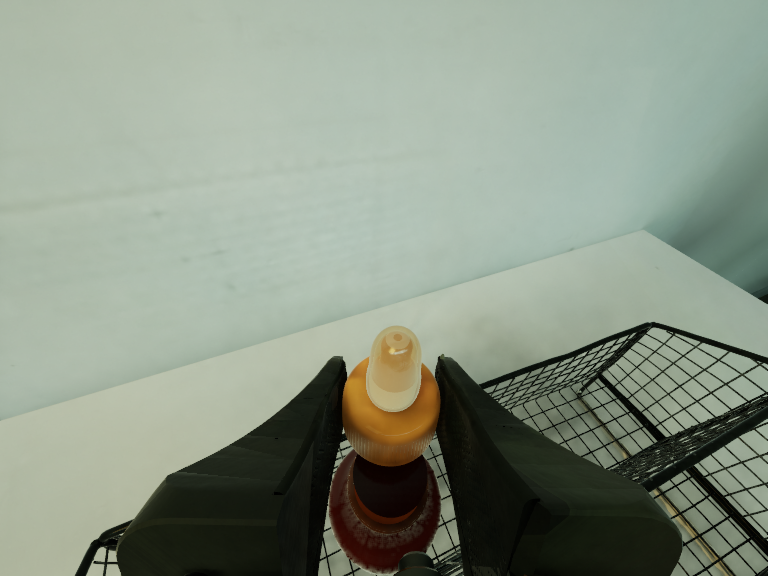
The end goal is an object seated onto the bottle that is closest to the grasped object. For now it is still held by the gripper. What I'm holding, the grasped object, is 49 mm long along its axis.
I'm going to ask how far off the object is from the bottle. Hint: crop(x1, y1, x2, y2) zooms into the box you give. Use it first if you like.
crop(230, 280, 510, 560)
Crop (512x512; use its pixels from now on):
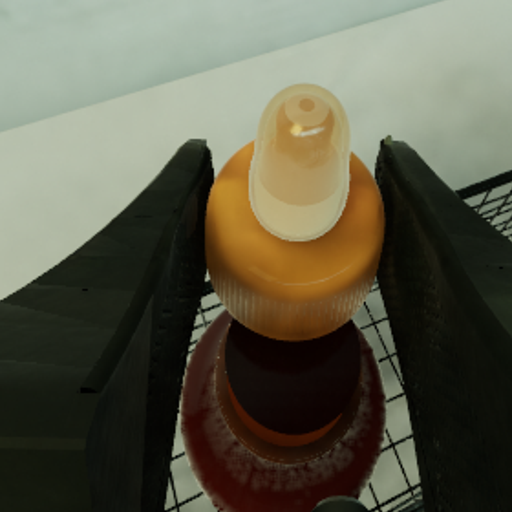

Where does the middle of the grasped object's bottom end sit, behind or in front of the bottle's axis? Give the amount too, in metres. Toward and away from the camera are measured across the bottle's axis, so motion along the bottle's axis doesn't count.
0.0158 m behind

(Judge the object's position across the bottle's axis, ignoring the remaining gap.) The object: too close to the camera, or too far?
Too far

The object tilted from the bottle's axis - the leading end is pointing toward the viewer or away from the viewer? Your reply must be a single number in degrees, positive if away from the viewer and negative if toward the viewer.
-1

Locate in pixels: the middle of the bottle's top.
(293, 350)

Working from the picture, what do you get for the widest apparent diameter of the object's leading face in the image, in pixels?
173

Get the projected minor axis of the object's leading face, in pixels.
169

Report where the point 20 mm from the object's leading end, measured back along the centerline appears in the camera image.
(295, 197)

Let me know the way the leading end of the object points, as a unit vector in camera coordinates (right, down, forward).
[-0.02, 0.70, 0.71]

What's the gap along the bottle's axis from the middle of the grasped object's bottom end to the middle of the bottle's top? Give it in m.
Unclear when looking along the axis: about 0.0030 to 0.0160 m. A side view would help.

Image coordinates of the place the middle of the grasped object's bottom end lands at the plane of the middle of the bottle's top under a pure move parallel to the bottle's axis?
(290, 259)

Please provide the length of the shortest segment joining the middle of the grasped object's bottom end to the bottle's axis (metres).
0.0160
